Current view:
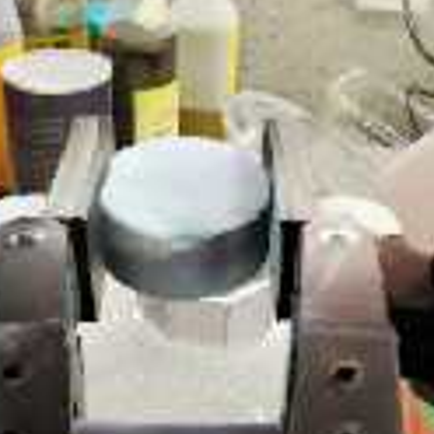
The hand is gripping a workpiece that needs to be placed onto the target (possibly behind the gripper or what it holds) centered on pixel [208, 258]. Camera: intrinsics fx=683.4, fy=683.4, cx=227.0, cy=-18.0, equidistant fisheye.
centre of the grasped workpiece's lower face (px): [182, 242]
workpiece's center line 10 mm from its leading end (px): [182, 200]
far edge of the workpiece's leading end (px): [185, 192]
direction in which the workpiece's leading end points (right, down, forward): [-0.03, 0.95, 0.31]
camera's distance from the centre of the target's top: 13.0 cm
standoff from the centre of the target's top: 2 mm
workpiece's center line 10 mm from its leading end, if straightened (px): [183, 198]
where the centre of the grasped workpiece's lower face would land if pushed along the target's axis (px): [182, 251]
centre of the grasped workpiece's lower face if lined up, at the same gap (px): [208, 249]
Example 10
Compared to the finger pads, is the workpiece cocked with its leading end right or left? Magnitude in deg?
0 degrees
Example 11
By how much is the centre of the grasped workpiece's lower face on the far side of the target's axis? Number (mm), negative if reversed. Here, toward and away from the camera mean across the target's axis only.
2
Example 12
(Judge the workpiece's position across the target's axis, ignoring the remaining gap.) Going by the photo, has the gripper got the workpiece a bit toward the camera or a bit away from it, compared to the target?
A bit away from the camera, 2 mm.
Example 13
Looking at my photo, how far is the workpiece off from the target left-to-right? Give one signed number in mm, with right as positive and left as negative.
-5 mm
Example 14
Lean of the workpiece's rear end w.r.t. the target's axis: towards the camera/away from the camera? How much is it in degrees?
towards, 5 degrees
